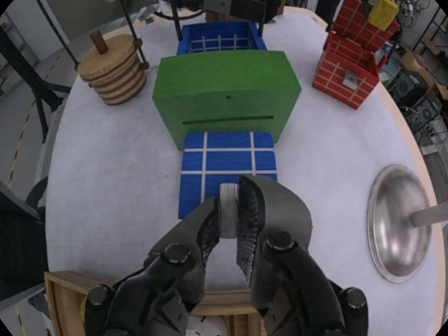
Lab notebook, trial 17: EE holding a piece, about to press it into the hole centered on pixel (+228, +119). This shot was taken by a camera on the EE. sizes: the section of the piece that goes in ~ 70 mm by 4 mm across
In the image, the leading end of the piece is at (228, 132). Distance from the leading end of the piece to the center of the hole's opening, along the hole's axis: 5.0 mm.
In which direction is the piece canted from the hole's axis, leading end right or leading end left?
Right
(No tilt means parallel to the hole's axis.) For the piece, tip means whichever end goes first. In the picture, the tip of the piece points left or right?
right
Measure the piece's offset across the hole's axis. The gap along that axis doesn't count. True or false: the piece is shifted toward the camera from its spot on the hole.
False
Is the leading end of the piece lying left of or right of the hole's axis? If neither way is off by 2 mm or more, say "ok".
ok
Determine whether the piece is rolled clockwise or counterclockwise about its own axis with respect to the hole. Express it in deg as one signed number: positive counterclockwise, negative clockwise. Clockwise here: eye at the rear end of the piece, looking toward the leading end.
+1
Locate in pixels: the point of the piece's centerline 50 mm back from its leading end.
(228, 195)
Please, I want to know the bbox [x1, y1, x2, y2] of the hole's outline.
[181, 115, 274, 125]
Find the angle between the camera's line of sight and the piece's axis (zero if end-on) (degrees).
58 deg
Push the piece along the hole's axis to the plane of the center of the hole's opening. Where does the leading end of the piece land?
(228, 127)
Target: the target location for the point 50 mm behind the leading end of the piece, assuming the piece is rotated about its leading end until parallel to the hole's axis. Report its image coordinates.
(234, 194)
